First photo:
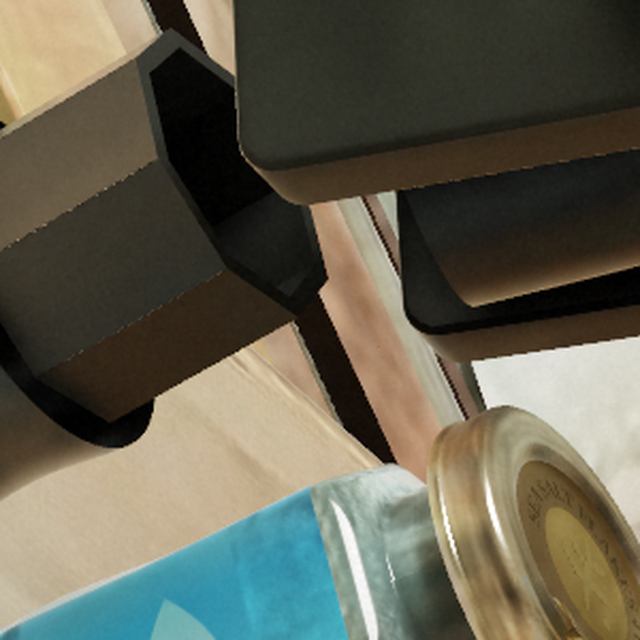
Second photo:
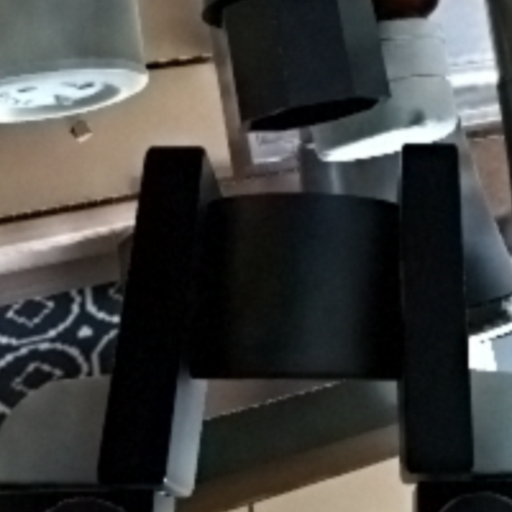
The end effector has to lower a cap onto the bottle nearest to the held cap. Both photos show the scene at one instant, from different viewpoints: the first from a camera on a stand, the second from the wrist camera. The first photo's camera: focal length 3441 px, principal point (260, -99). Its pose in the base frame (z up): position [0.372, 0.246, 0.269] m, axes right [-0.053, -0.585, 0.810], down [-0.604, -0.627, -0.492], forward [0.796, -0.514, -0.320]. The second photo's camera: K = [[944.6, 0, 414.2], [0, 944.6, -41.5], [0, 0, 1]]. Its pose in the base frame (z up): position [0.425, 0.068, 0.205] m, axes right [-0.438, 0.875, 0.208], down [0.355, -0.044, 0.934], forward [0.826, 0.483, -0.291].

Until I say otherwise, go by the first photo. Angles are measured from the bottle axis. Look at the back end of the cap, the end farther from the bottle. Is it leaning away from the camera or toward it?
Away
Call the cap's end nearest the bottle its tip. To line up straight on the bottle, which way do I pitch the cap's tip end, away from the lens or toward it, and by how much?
Away from the lens, 8°
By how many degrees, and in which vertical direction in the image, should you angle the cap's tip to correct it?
11° down
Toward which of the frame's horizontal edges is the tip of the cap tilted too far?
Toward the top edge
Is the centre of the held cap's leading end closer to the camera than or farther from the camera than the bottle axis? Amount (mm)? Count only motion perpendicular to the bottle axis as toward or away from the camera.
farther, 1.6 mm
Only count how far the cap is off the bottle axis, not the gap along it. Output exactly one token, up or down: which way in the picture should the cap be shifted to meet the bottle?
up
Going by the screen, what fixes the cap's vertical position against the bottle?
Bring it higher
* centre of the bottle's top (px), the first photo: (234, 169)
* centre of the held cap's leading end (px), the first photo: (413, 119)
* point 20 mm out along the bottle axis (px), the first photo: (482, 26)
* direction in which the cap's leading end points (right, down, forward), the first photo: [-0.93, 0.33, 0.19]
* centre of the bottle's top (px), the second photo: (313, 115)
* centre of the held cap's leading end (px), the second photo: (307, 209)
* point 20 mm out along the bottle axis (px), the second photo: (340, 266)
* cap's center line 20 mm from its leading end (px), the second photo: (299, 377)
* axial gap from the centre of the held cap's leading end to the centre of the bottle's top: 12.2 mm
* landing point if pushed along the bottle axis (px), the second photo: (291, 117)
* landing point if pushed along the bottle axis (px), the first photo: (264, 205)
